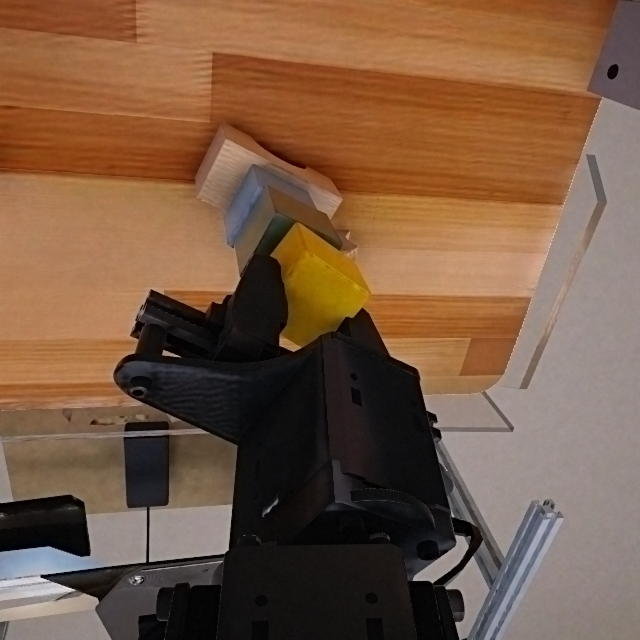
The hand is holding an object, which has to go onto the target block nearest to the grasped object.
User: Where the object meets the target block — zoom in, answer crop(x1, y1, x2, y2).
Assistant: crop(220, 140, 410, 330)
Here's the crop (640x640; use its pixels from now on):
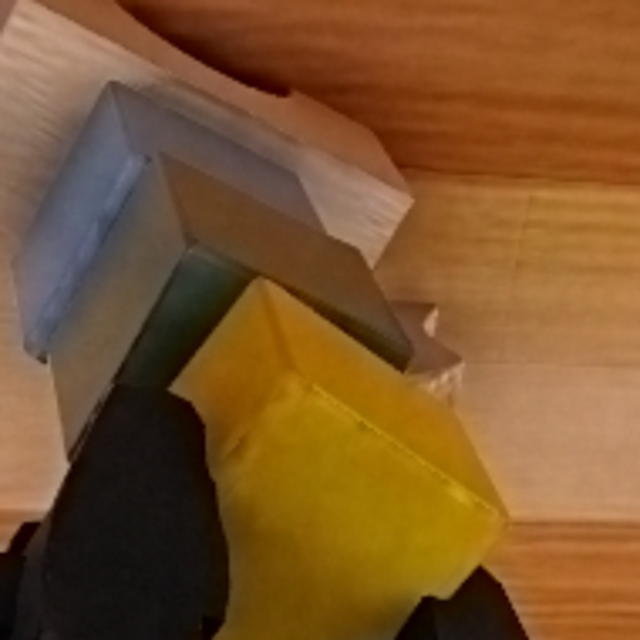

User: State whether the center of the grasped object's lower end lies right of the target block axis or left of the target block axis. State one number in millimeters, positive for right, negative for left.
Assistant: 2.2

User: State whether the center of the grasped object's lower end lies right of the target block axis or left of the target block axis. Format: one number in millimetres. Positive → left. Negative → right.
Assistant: -2.2

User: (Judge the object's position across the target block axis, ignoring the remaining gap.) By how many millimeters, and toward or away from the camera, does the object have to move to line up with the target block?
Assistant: 3.2 mm toward the camera.

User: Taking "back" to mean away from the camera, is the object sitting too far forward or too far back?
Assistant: too far back

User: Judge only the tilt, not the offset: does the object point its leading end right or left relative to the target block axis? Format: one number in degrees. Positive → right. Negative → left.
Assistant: 1.5

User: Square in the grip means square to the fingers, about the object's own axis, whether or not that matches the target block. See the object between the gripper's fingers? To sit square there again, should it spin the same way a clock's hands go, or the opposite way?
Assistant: It should spin the opposite way to a clock's hands, by 7.1°.

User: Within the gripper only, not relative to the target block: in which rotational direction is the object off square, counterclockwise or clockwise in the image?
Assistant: Clockwise

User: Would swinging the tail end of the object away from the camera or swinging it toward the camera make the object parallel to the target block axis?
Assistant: Away

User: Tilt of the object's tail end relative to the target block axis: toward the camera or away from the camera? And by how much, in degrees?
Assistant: Toward, 4.5 deg

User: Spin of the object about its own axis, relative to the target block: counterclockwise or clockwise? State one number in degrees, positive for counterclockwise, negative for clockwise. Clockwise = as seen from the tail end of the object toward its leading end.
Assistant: -8.3

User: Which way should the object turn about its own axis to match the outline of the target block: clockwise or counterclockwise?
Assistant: Counterclockwise
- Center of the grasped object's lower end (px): (277, 443)
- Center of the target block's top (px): (243, 408)
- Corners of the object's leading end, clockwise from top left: (256, 268), (457, 410), (295, 602), (94, 476)
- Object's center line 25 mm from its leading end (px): (309, 546)
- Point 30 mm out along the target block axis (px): (292, 544)

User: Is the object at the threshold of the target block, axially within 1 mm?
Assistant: No
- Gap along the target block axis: 4.5 mm
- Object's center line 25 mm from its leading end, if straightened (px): (321, 559)
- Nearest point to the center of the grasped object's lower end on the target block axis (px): (249, 426)
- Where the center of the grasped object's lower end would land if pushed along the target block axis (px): (270, 424)
